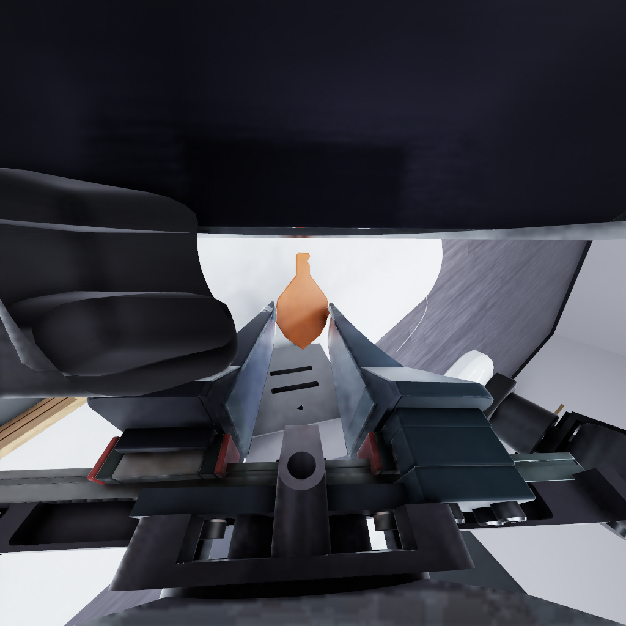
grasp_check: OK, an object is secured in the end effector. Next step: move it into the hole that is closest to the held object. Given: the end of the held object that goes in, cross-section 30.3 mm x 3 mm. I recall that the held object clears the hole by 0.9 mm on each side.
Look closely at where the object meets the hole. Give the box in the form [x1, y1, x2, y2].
[190, 210, 390, 410]
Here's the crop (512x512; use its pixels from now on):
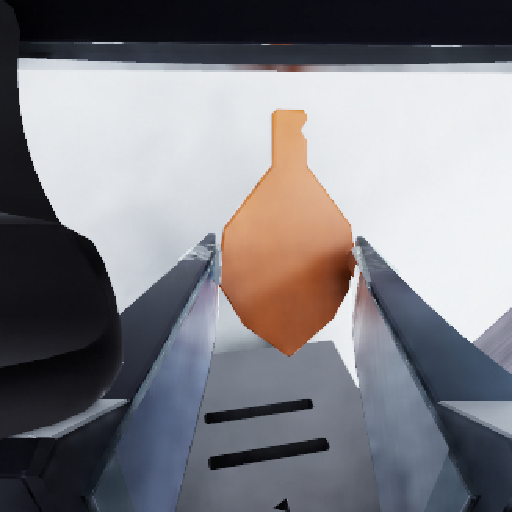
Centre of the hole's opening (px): (270, 453)
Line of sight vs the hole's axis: 46 degrees
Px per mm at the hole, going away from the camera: 2.8
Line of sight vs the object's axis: 69 degrees
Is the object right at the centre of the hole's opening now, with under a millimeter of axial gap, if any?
No
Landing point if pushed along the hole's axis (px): (287, 448)
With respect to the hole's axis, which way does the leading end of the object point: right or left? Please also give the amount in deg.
0 degrees
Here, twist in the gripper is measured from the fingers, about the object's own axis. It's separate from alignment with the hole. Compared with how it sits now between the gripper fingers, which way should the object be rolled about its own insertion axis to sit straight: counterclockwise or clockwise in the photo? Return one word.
clockwise
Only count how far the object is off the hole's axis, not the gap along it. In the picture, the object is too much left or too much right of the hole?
Too much right
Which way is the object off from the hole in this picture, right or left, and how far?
Right, 4.6 mm
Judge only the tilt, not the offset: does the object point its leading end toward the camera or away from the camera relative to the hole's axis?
Toward
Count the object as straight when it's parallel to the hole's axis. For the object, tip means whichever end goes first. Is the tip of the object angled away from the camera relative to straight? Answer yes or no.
no
